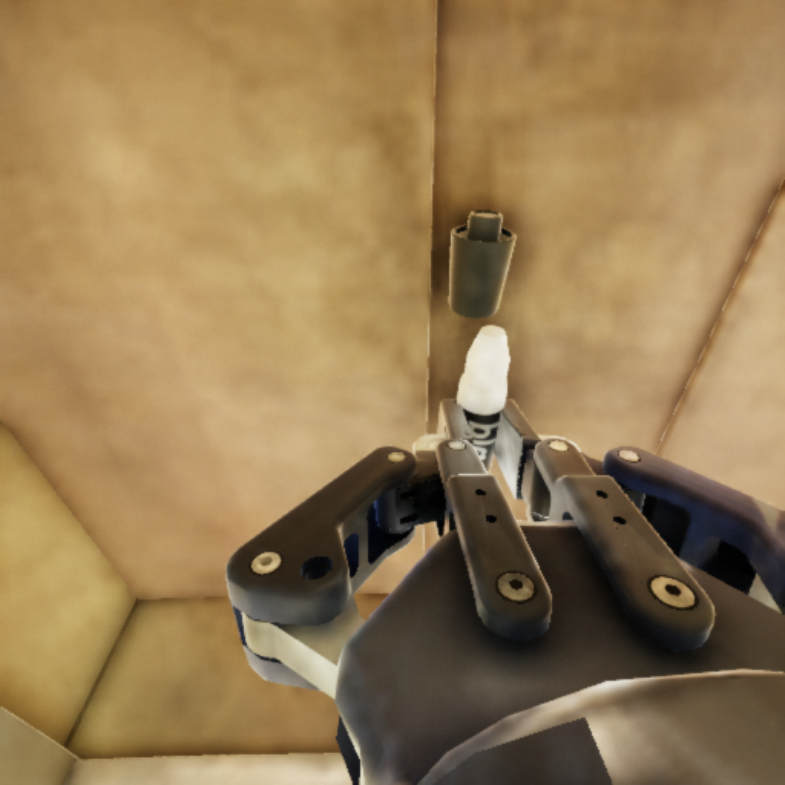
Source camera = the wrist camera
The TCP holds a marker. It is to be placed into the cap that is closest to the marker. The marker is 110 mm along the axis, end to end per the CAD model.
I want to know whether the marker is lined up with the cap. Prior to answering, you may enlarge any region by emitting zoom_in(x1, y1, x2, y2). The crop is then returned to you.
zoom_in(420, 290, 600, 470)
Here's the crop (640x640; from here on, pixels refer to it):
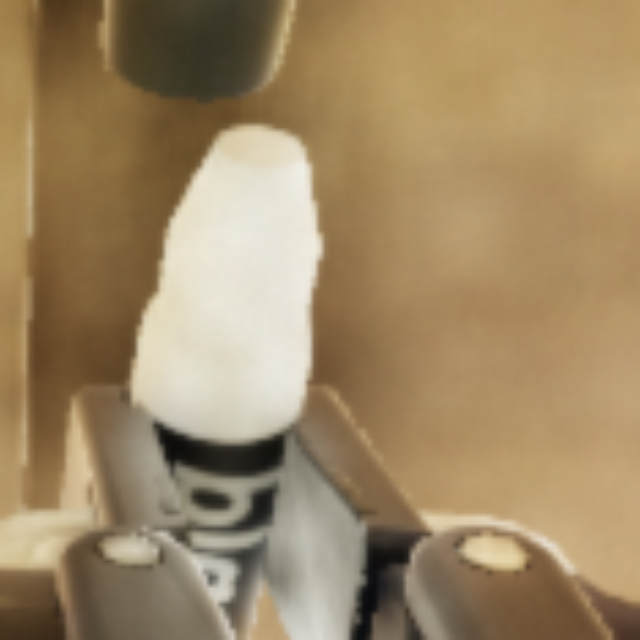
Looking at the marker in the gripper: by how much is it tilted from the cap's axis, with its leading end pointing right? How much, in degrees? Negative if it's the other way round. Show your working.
Leading end at [260, 147]
30 mm back along its center line: [214, 400]
If it were straight, that would be at [215, 401]
The difference has a component of 0.6 px left
At about 9.84 px/mm, that's 0.6 / 9.84 = 0.1 mm
Its rear end leans asin(0.1 / 30) = 0° that way
=> 0
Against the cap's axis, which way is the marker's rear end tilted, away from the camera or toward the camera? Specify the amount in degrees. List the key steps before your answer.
Leading end at [260, 147]
30 mm back along its center line: [214, 400]
If it were straight, that would be at [215, 401]
The difference has a component of 1.4 px away from the camera
At about 5.76 px/mm, that's 1.4 / 5.76 = 0.2 mm
Its rear end leans asin(0.2 / 30) = 0° that way
=> 0 deg
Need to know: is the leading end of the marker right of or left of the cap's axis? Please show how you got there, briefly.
Leading end at [260, 147], cap at [189, 59]
Gap along the axis ≈ 8.9 mm
Pushed straight in, it lands at [276, 59]
Its miss has a component of 85.7 px right
Scale that way ≈ 11.52 px/mm
Offset = 85.7 / 11.52 = 7.4 mm
=> Right
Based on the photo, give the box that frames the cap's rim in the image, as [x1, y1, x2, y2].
[105, 25, 273, 97]
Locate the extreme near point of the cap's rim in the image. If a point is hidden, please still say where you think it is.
[181, 96]
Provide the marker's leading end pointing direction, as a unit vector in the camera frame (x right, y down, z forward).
[0.02, -0.80, -0.61]
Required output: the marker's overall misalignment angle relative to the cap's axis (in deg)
0 deg
